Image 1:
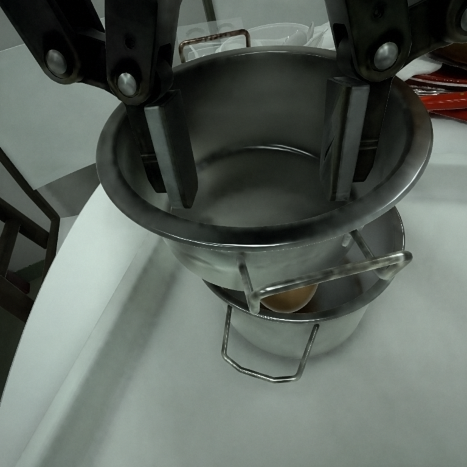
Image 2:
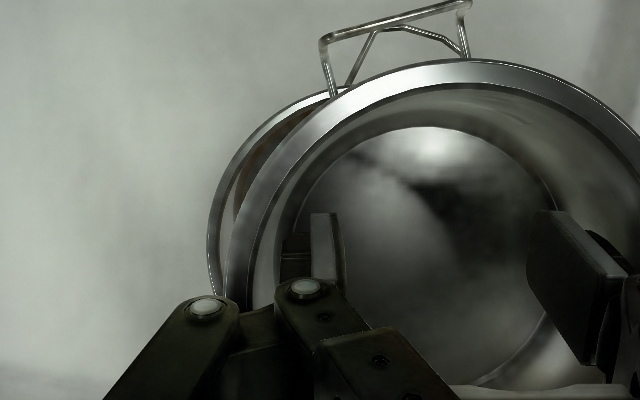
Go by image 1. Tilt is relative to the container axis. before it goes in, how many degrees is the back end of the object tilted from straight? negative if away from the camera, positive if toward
+3°
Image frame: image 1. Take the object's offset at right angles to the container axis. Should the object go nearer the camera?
Yes
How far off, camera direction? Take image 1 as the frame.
1.6 mm too far from the camera.
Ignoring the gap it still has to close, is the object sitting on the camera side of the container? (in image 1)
No
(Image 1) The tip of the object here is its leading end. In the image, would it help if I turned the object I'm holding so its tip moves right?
Yes
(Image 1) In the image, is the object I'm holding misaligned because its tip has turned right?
No
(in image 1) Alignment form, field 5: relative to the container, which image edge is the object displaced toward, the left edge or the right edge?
Left edge
